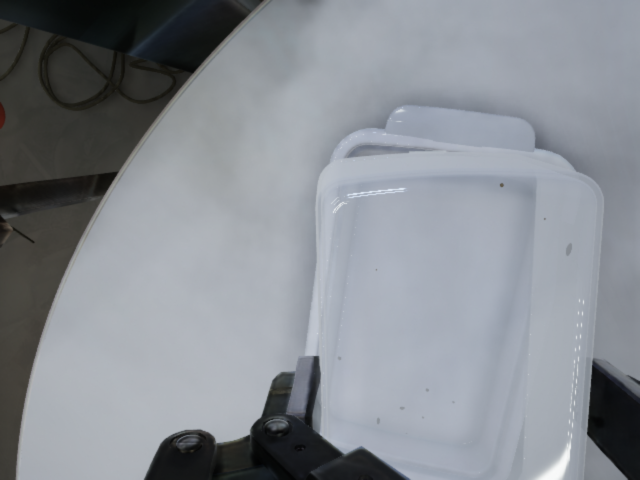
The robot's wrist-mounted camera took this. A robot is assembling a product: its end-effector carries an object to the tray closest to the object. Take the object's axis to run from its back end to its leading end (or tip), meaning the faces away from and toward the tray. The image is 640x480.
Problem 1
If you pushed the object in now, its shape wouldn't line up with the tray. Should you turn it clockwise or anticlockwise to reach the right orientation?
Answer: Turn it clockwise.
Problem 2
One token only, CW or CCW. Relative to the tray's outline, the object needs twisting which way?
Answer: CW
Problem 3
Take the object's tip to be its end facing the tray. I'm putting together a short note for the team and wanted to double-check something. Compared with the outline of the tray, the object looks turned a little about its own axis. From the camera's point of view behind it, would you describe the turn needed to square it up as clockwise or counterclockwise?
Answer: Clockwise
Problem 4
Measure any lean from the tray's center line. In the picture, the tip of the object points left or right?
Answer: left
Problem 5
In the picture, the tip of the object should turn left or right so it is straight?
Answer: right
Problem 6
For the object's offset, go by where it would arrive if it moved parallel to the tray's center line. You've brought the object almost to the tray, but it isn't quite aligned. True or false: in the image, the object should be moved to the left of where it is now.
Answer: True
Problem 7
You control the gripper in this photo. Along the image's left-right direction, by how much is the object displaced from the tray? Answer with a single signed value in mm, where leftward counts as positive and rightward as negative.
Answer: -0.8 mm
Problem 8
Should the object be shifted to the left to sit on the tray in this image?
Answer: Yes
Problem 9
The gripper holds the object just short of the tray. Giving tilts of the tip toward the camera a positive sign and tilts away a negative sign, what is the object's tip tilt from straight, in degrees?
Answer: -2°
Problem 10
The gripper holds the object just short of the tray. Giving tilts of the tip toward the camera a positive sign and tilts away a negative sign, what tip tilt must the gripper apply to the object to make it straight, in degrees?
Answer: +2°
